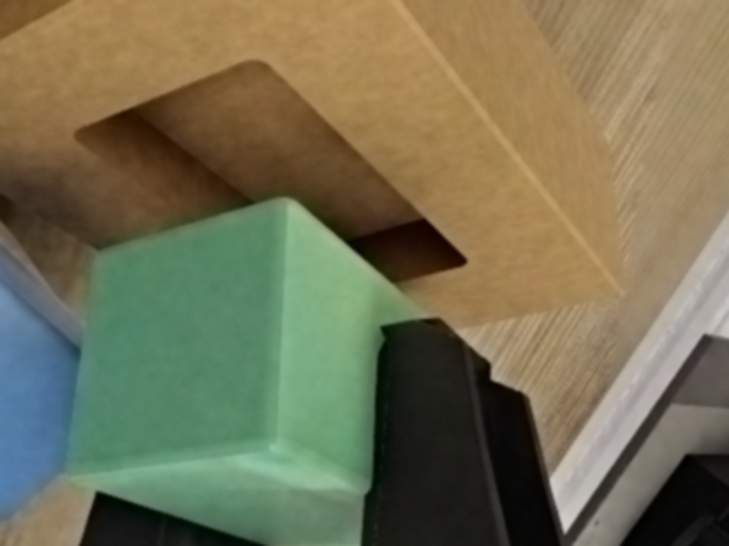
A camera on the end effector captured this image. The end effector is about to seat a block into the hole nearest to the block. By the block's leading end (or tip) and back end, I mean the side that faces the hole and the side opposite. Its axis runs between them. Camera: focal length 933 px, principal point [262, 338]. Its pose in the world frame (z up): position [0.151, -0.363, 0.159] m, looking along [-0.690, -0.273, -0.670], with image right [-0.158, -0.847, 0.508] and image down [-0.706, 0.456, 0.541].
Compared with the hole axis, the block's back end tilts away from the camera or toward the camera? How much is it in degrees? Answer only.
toward, 0.2 deg
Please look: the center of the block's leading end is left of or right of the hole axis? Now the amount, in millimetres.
right, 4 mm
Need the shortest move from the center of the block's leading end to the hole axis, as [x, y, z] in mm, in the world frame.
[2.9, 3.2, -1.0]
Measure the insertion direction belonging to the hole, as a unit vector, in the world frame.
[0.37, -0.57, -0.73]
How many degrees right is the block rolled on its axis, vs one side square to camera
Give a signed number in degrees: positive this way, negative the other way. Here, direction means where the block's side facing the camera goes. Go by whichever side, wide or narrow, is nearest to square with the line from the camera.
-32.4
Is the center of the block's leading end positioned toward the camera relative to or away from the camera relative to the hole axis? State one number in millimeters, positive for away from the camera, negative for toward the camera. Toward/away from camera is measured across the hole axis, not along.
+3
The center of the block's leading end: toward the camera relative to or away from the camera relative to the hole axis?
away
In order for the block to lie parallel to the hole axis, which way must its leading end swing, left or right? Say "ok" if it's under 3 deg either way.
ok
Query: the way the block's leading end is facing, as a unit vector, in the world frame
[0.37, -0.57, -0.73]
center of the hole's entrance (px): [290, 205]
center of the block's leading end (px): [311, 311]
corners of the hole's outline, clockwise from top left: [67, 135], [256, 52], [473, 263], [312, 303]
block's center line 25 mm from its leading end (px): [305, 485]
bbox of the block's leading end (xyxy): [89, 184, 491, 391]
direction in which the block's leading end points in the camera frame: [0.05, -0.92, 0.39]
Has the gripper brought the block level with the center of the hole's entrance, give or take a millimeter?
no
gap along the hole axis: 15 mm
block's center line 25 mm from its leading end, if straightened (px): [306, 486]
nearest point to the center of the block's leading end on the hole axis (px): [286, 302]
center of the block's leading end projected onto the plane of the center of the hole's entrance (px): [314, 215]
